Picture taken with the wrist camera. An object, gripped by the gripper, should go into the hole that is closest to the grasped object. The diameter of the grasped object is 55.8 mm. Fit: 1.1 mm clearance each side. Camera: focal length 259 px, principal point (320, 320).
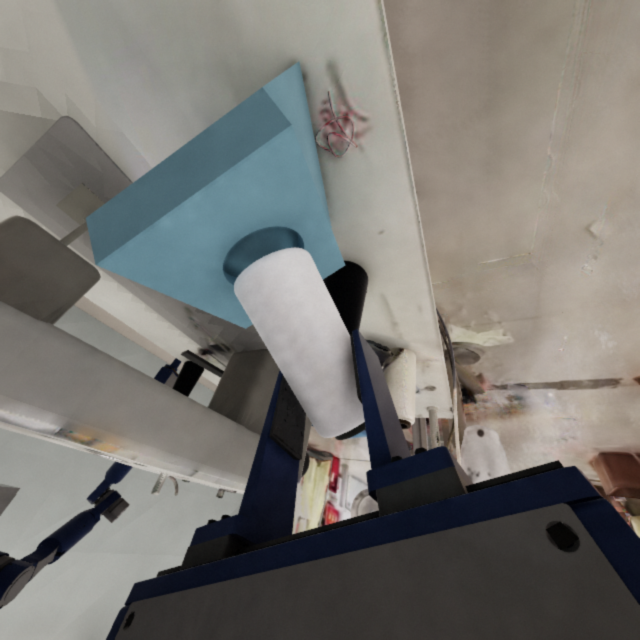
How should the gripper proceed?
Swing the object's back end 13 degrees closer to the camera, pivoting on its leading end. Then slide it straight in.
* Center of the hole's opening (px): (266, 261)
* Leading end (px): (271, 270)
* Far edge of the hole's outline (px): (277, 281)
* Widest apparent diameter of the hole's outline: 86 px
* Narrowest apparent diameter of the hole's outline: 55 px
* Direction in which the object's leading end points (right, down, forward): [-0.48, -0.87, 0.13]
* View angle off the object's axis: 68 degrees
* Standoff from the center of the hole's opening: 8 mm
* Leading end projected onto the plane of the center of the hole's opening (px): (266, 261)
